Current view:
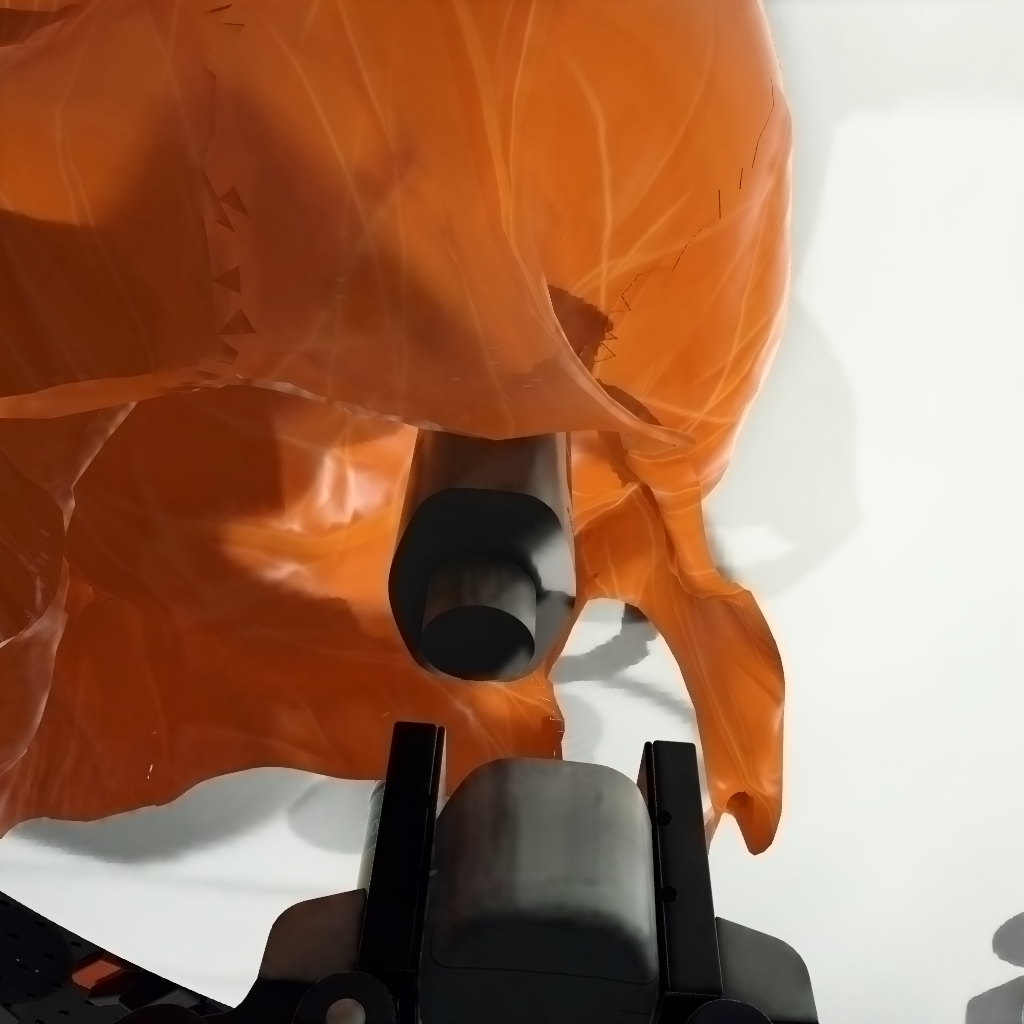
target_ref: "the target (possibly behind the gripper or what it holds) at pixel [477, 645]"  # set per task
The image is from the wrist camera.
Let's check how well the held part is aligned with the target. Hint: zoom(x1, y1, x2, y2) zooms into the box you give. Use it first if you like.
zoom(180, 424, 780, 1024)
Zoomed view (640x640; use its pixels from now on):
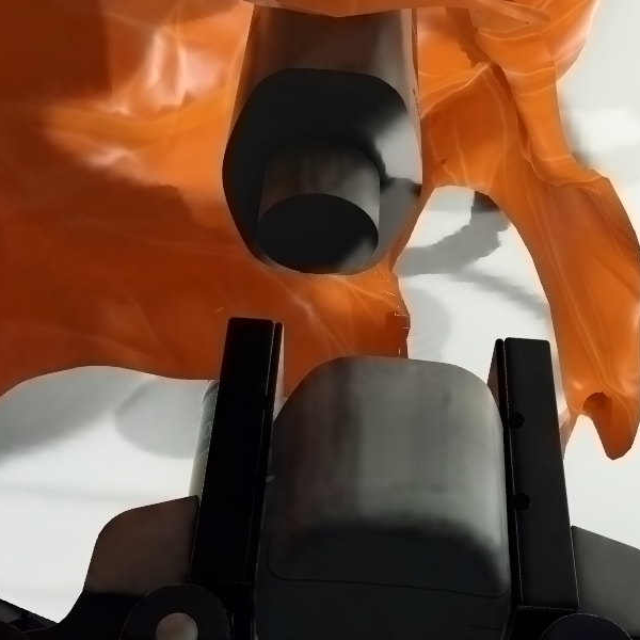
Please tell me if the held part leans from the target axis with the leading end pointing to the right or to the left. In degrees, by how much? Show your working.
Leading end at (384, 460)
20 mm back along its center line: (380, 615)
If it were straight, that would be at (382, 615)
The difference has a component of 1.8 px to the left
At about 8.6 px/mm, that's 1.8 / 8.6 = 0.2 mm
Its tail end leans asin(0.2 / 20) = 1° that way, so its leading end points to the right
So: Right, 1°
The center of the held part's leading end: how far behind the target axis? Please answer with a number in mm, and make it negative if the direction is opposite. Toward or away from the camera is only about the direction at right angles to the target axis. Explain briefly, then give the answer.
Leading end at (384, 460), target at (317, 236)
Gap along the axis ≈ 32.3 mm
Pushed straight on, it lands at (387, 269)
Its miss has a component of 29.8 px away from the viewer
Scale that way ≈ 4.45 px/mm
Offset = 29.8 / 4.45 = 6.7 mm
So: 6.7
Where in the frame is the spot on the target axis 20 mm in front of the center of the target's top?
(308, 347)
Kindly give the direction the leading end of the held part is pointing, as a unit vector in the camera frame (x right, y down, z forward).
[0.05, -0.65, 0.76]
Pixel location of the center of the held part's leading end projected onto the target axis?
(301, 427)
